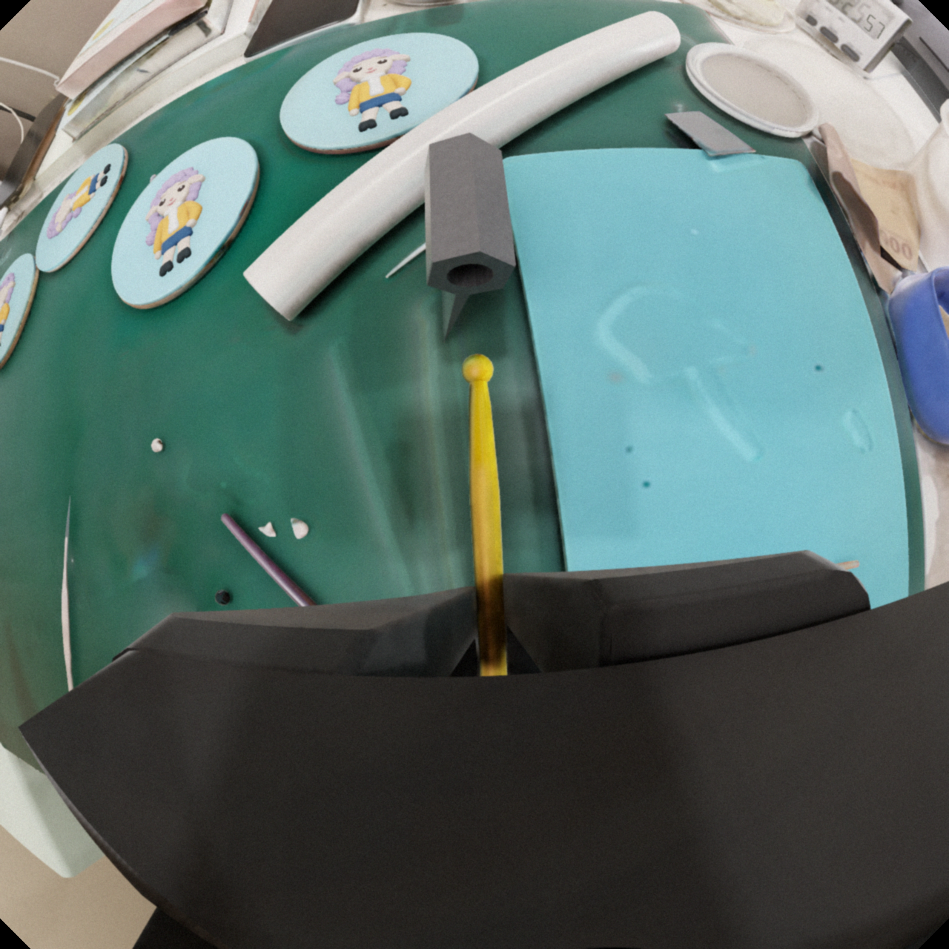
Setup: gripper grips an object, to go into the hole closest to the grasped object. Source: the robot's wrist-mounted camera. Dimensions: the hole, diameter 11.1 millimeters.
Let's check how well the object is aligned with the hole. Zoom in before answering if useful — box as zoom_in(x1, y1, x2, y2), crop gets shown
zoom_in(330, 140, 670, 480)
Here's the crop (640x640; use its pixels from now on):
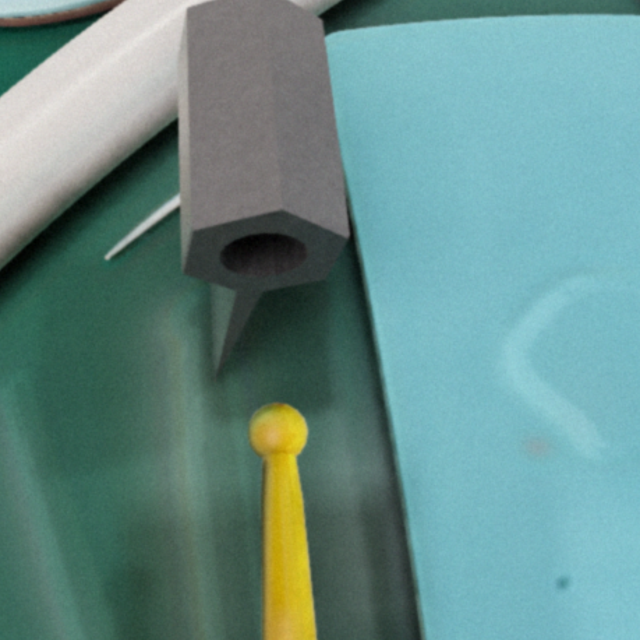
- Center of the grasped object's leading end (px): [275, 403]
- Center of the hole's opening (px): [263, 255]
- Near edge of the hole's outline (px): [262, 233]
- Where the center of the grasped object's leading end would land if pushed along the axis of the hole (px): [266, 261]
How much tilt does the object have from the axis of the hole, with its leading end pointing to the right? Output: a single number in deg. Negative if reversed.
0
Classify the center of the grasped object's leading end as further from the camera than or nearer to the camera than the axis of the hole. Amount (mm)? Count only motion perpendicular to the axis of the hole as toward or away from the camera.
Further, 2 mm
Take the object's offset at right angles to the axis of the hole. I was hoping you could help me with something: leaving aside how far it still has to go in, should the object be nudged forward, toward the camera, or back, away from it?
forward
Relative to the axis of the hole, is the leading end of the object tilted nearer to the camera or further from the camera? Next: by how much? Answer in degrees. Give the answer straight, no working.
Nearer, 3°
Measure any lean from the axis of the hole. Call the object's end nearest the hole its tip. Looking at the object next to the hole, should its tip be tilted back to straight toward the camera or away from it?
Its tip should be tilted back away from the camera.
